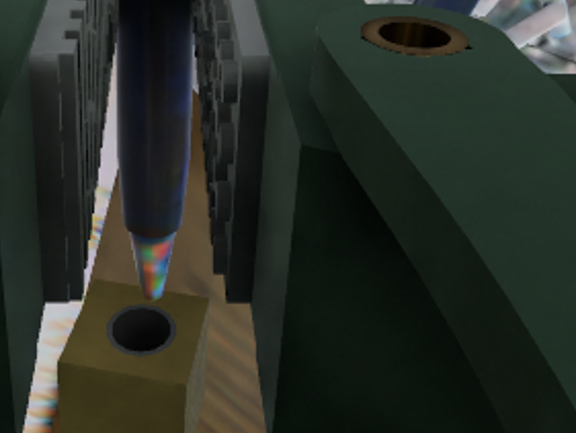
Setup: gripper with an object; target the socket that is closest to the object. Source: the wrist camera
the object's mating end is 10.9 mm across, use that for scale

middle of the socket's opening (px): (141, 329)
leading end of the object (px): (151, 300)
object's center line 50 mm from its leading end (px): (154, 55)
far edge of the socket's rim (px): (141, 308)
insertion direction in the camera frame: [-0.03, 0.86, 0.52]
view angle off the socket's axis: 45 degrees
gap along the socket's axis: 11.2 mm
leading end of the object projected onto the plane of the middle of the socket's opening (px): (151, 343)
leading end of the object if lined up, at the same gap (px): (141, 286)

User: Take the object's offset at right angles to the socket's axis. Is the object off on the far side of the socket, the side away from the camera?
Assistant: No

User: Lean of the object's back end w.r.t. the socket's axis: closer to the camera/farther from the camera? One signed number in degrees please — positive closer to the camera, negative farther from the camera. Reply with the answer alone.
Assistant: -1

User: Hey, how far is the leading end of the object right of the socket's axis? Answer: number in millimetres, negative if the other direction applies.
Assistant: 1.9
